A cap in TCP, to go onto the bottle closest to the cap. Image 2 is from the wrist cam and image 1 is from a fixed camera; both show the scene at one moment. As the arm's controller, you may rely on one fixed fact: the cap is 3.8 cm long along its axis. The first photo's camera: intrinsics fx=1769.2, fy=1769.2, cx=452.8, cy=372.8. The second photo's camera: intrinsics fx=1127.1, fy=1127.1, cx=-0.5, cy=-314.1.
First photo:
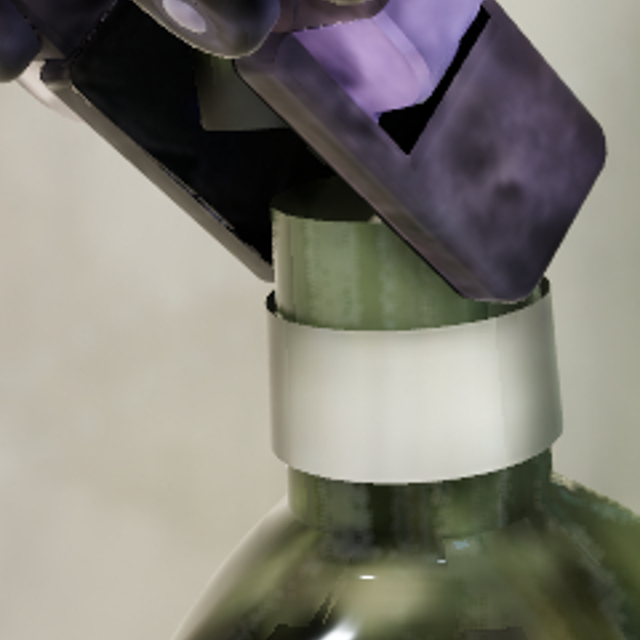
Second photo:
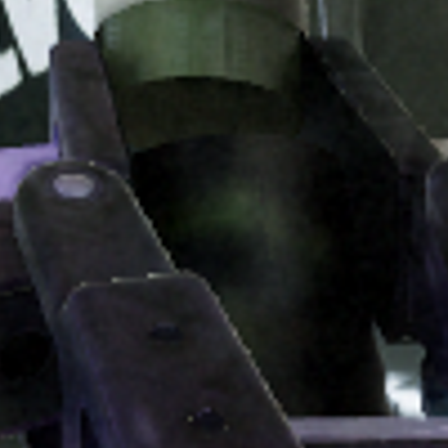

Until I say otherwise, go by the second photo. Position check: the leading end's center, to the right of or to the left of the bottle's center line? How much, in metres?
Right, 0.0023 m

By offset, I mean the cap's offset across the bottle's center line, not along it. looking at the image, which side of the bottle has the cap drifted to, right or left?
right

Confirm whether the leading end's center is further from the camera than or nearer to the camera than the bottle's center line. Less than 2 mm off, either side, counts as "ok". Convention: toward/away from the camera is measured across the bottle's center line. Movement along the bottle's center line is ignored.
Nearer

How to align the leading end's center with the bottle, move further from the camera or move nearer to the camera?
Further

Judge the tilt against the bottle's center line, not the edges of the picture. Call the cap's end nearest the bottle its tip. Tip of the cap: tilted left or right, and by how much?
Left by 6°
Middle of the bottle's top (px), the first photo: (401, 193)
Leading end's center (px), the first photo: (352, 106)
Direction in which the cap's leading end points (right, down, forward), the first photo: [0.13, 0.96, 0.23]
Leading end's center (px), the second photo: (220, 181)
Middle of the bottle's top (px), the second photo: (201, 119)
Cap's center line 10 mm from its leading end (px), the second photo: (232, 265)
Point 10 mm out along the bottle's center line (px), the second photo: (203, 195)
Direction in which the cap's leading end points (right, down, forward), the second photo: [-0.01, -0.72, 0.69]
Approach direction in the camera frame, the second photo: [0.09, -0.73, 0.68]
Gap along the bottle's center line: 0.0096 m
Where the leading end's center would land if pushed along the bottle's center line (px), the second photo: (217, 108)
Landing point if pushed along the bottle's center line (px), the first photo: (359, 198)

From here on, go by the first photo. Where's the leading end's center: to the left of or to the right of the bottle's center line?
Left

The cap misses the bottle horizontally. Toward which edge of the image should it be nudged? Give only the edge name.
right
